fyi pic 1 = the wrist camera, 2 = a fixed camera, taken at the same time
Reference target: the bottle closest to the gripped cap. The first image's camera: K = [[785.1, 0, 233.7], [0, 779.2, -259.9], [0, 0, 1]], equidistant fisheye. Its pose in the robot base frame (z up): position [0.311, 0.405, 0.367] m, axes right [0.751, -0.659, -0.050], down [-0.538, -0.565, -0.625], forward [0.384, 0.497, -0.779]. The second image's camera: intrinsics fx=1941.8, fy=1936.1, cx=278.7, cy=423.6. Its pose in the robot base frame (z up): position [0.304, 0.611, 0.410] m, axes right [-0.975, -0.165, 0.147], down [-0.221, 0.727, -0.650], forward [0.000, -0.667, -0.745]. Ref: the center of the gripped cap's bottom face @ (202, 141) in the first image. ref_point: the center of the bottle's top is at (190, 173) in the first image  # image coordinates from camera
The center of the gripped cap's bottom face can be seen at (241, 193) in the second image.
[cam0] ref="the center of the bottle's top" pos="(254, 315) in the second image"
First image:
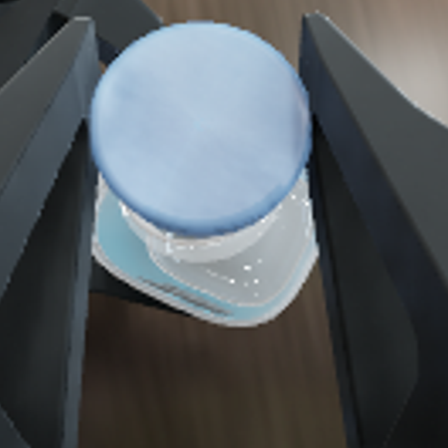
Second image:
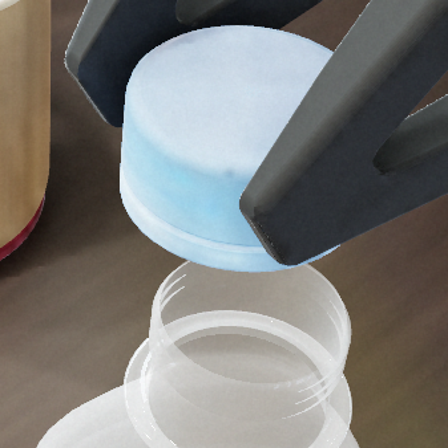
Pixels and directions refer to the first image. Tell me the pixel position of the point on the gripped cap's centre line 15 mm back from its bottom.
(200, 123)
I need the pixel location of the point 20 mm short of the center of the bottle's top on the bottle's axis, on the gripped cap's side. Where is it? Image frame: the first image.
(176, 157)
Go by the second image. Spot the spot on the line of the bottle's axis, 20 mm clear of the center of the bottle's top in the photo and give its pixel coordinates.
(275, 205)
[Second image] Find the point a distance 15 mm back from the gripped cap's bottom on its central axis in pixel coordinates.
(252, 97)
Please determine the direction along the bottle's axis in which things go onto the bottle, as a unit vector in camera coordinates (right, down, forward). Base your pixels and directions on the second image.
[-0.15, 0.65, 0.75]
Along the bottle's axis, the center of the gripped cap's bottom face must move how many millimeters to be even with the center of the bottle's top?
20 mm
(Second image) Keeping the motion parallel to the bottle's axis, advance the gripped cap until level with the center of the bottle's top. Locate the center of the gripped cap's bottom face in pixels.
(221, 304)
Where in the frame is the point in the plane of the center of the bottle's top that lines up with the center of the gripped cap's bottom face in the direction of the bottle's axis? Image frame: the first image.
(212, 159)
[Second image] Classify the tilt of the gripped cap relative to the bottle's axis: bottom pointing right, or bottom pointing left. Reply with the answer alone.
right
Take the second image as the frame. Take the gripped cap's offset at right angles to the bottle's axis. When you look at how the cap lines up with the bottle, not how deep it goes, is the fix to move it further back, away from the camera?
No
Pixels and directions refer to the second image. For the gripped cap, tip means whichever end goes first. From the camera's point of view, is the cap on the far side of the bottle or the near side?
The far side
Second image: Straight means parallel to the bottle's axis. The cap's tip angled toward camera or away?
toward
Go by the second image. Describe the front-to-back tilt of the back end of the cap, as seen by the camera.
Leaning away from the camera
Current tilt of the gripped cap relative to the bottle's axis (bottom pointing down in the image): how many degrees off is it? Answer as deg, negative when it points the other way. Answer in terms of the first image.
0.1
